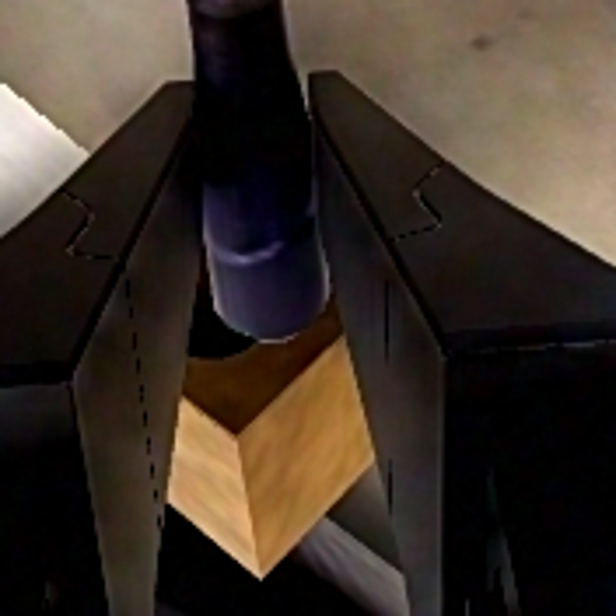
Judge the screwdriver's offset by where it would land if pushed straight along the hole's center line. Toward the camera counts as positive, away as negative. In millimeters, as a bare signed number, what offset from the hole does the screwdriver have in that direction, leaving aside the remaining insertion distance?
18.0
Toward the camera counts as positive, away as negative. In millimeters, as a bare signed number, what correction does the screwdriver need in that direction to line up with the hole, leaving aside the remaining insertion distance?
-18.0
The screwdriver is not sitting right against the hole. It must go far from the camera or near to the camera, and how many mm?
Far from the camera, by 18.0 mm.
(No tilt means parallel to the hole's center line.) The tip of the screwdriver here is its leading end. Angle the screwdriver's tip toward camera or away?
away
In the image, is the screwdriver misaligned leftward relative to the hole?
No
